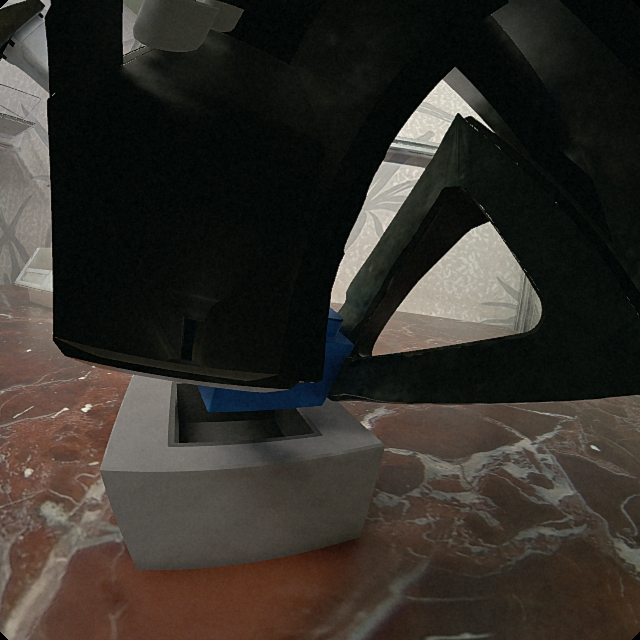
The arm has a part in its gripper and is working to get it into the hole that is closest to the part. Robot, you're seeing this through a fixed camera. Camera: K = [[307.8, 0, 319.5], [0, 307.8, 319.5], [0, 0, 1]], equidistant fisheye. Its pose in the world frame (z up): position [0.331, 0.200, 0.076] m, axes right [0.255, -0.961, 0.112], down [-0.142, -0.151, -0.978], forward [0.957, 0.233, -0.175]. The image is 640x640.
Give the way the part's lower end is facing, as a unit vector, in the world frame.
[0.06, 0.33, -0.94]
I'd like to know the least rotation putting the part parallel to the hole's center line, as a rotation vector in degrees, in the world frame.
[-19, 3, 0]
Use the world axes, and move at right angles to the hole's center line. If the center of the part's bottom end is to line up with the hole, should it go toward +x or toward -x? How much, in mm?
-x, 3 mm
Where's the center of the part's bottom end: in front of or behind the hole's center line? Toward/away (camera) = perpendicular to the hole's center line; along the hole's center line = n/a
behind
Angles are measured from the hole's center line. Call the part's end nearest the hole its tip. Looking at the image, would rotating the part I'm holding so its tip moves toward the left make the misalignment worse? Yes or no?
Yes
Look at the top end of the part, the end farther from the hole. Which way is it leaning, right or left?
Right
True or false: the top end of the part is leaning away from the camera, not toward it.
False
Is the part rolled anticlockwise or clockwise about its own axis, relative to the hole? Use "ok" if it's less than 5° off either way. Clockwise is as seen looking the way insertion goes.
anticlockwise
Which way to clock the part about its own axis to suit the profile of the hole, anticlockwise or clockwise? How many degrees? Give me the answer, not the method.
clockwise, 15°
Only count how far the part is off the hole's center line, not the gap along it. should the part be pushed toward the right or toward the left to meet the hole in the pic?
toward the left
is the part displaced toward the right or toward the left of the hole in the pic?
toward the right
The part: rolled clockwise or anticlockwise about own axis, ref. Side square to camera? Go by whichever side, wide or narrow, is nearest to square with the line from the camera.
anticlockwise
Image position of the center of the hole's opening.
(235, 406)
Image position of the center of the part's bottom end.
(246, 369)
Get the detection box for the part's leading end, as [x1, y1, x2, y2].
[177, 332, 322, 412]
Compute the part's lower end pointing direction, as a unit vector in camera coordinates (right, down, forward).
[-0.40, 0.87, 0.29]
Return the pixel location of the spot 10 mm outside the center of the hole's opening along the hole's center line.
(236, 373)
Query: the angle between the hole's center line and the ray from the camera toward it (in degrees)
63°
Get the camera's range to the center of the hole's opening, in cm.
8.6 cm
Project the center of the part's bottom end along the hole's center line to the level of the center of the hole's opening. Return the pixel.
(244, 404)
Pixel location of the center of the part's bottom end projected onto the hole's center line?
(236, 370)
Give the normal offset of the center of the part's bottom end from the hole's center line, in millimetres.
3 mm
